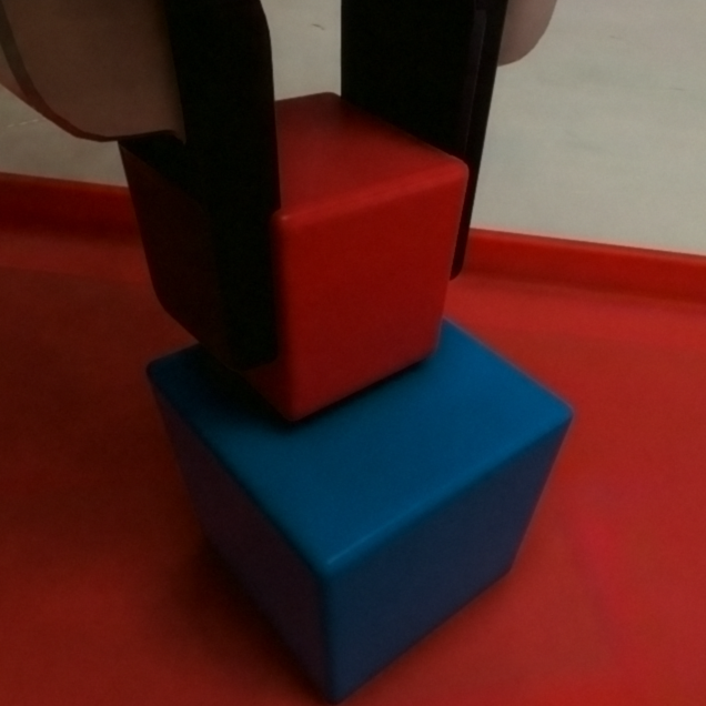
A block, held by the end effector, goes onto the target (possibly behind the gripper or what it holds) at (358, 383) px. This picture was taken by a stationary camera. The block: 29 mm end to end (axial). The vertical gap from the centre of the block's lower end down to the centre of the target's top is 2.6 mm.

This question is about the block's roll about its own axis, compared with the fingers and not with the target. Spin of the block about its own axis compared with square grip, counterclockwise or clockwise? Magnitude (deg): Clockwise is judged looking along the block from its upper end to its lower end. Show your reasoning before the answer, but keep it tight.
Across its lower end, its midline runs from [233, 373] to [381, 311]
Square in the fingers, that would run from [235, 374] to [380, 310]
So it's rolled about 1° clockwise
Answer: 1° clockwise
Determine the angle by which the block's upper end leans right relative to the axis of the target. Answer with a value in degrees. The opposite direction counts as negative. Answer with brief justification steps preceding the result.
Lower end at [313, 340]
20 mm back along its center line: [311, 216]
If it were straight, that would be at [305, 216]
The difference has a component of 5.5 px right
At about 7.49 px/mm, that's 5.5 / 7.49 = 0.7 mm
Its upper end leans asin(0.7 / 20) = 2° that way, so its lower end points left
Answer: 2
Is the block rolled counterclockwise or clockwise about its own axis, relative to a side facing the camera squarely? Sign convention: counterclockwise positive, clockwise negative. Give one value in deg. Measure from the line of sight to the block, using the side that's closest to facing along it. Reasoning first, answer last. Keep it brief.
Across its lower end, its midline runs from [233, 373] to [381, 311]
Square to the camera, that would run from [220, 338] to [402, 342]
So it's rolled about 36° counterclockwise
Answer: 36
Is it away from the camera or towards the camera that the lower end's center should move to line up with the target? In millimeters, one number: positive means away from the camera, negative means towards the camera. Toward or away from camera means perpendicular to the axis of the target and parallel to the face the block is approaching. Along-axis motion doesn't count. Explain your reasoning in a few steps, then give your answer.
Lower end at [313, 340], target at [358, 383]
Gap along the axis ≈ 2.6 mm
Pushed straight on, it lands at [313, 353]
Its miss has a component of 30.2 px away from the camera
Scale that way ≈ 3.97 px/mm
Offset = 30.2 / 3.97 = 7.6 mm
Answer: -7.6
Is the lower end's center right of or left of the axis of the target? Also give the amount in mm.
7.1 mm left
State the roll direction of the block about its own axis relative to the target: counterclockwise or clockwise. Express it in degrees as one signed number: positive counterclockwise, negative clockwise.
1
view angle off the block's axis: 54°
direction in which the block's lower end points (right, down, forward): [-0.09, 0.63, 0.77]
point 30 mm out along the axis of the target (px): [361, 185]
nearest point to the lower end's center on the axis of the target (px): [359, 370]
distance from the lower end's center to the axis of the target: 10.4 mm
